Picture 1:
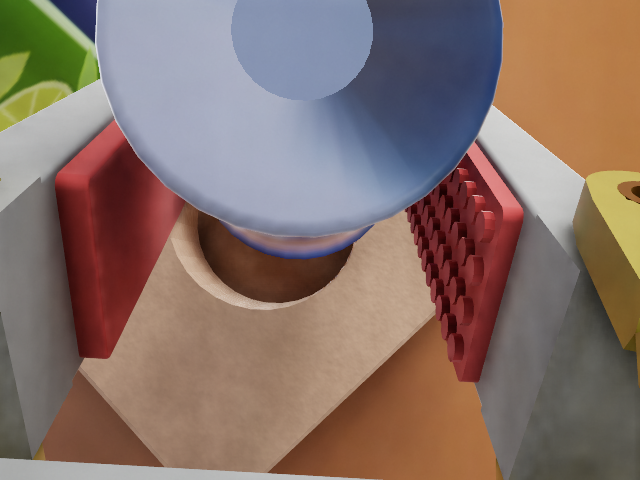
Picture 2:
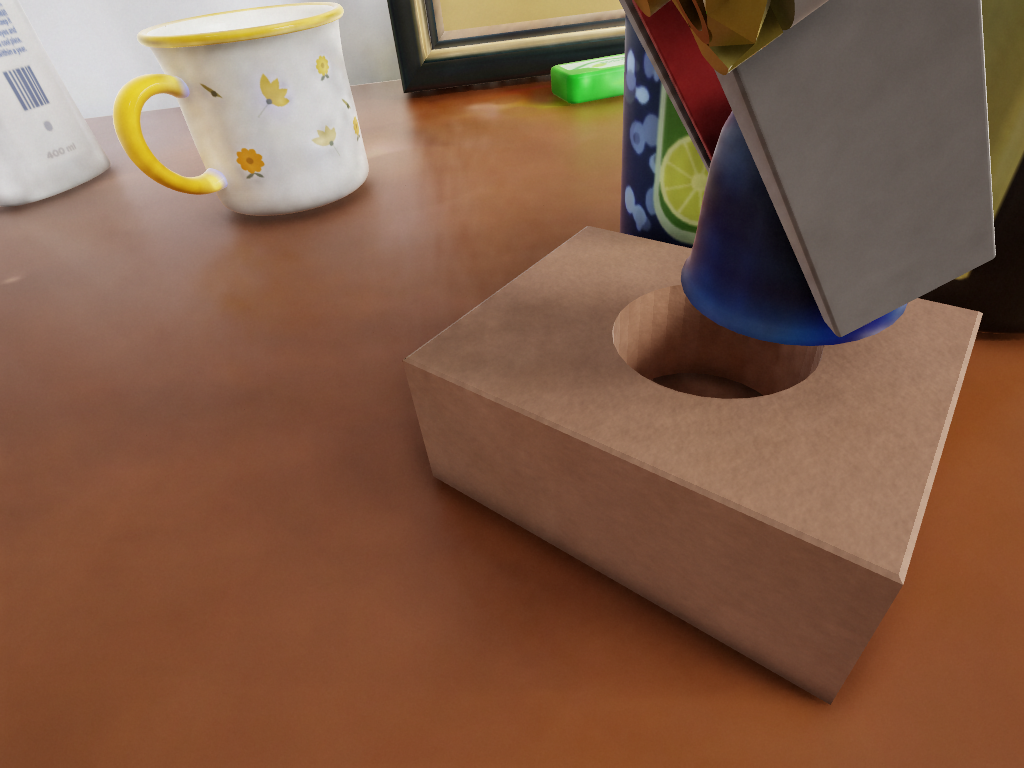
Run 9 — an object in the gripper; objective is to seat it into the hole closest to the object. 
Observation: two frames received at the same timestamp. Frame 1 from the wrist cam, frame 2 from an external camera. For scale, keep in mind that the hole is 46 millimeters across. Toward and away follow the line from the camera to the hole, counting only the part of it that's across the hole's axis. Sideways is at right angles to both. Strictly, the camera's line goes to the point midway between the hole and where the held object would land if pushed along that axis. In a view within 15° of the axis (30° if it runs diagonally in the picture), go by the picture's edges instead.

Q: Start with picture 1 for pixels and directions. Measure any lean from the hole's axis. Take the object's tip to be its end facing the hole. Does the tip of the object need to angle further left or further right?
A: Further right
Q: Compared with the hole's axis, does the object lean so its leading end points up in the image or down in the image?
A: Up
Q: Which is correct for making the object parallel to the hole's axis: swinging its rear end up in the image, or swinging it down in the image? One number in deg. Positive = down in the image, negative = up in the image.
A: -2
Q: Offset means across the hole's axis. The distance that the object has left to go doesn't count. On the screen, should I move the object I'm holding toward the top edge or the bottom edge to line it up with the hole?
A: bottom
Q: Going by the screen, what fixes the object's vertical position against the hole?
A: Bring it lower
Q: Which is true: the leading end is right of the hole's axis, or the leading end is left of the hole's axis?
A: Right
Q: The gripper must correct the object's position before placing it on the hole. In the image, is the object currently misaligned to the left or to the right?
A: To the right
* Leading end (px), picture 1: (298, 159)
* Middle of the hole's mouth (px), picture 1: (263, 212)
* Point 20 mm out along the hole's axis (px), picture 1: (251, 202)
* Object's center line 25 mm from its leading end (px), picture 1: (299, 136)
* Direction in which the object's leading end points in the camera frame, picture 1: [-0.04, 0.01, 1.00]
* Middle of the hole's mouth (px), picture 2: (713, 333)
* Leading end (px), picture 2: (788, 278)
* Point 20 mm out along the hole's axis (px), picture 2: (725, 254)
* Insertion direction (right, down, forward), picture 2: [0.09, 0.77, 0.63]
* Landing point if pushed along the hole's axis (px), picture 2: (771, 349)
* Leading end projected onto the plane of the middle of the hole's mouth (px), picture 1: (303, 173)
